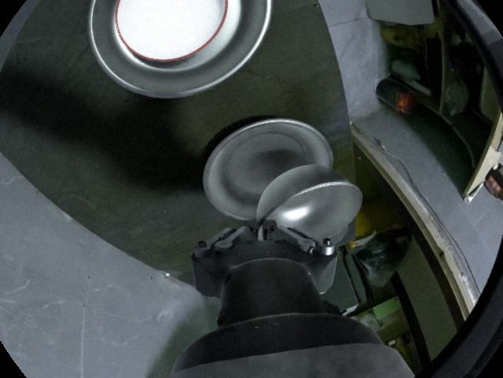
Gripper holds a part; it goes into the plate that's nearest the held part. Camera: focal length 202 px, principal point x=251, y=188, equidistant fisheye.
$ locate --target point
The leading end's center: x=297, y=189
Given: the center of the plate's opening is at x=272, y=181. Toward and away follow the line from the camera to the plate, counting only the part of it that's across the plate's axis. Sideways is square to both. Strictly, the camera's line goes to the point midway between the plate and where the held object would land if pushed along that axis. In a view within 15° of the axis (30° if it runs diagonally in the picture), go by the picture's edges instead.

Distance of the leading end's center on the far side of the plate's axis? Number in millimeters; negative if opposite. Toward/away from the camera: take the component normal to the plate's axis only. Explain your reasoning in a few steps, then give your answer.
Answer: Leading end at x=297, y=189, plate at x=272, y=181
Gap along the axis ≈ 14.8 mm
Pushed straight in, it lands at x=293, y=181
Its miss has a component of 7.7 px to the far side
Scale that way ≈ 0.56 px/mm
Offset = 7.7 / 0.56 = 13.7 mm
Answer: 13.7

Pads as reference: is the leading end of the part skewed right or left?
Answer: left

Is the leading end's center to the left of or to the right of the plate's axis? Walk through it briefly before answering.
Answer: Leading end at x=297, y=189, plate at x=272, y=181
Gap along the axis ≈ 14.8 mm
Pushed straight in, it lands at x=293, y=181
Its miss has a component of 20.1 px right
Scale that way ≈ 0.8 px/mm
Offset = 20.1 / 0.8 = 25.1 mm
Answer: right

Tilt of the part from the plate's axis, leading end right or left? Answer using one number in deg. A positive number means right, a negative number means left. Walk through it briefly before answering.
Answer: Leading end at x=297, y=189
50 mm back along its center line: x=311, y=223
If it were straight, that would be at x=310, y=222
The difference has a component of 0.7 px right
At about 0.92 px/mm, that's 0.7 / 0.92 = 0.8 mm
Its back end leans asin(0.8 / 50) = 1° that way, so its leading end points left
Answer: -1

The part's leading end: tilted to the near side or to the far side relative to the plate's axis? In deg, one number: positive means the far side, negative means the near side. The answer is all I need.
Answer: -3

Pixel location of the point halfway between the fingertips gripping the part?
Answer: x=258, y=218

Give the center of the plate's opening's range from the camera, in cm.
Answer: 24.9 cm

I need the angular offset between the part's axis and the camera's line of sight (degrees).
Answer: 53

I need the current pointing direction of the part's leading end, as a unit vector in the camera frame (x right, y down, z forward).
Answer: [-0.19, -0.72, 0.66]
